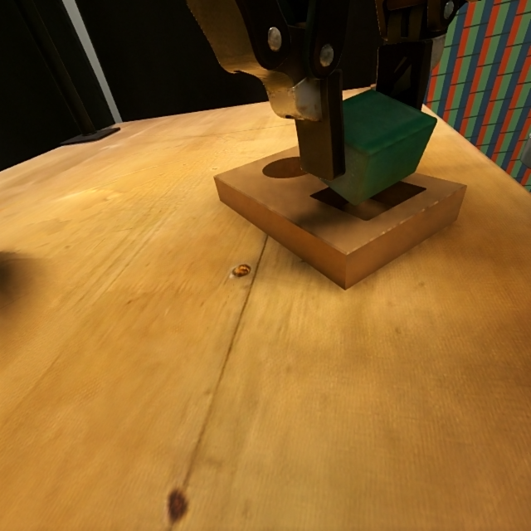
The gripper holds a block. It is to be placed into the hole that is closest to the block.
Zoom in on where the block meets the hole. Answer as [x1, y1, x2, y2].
[240, 70, 490, 320]
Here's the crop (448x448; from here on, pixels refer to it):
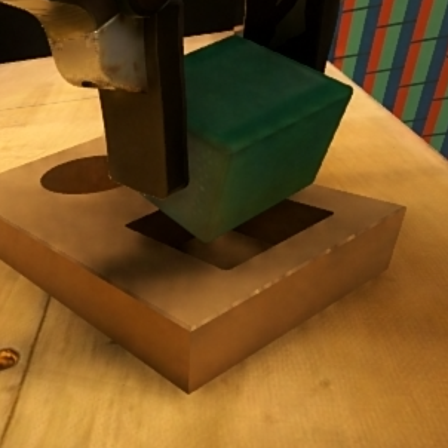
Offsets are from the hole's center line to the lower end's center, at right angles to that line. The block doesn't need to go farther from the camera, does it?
No, it doesn't.
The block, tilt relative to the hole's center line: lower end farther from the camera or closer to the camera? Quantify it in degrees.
Farther, 14.2°
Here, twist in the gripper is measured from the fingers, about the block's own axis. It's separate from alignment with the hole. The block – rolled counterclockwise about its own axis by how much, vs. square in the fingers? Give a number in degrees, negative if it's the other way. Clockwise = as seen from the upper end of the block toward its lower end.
-0.6
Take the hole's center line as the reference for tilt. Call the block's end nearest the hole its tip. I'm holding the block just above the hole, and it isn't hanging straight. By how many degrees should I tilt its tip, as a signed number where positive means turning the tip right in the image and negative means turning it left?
9.8°
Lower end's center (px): (209, 179)
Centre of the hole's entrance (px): (224, 219)
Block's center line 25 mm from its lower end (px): (233, 87)
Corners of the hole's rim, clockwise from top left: (122, 225), (222, 181), (336, 212), (226, 271)
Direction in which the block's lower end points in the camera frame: [0.05, 0.57, 0.82]
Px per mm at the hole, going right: 3.7
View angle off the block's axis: 55.1°
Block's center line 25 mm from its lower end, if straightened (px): (214, 78)
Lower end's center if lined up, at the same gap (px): (227, 181)
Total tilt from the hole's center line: 17.2°
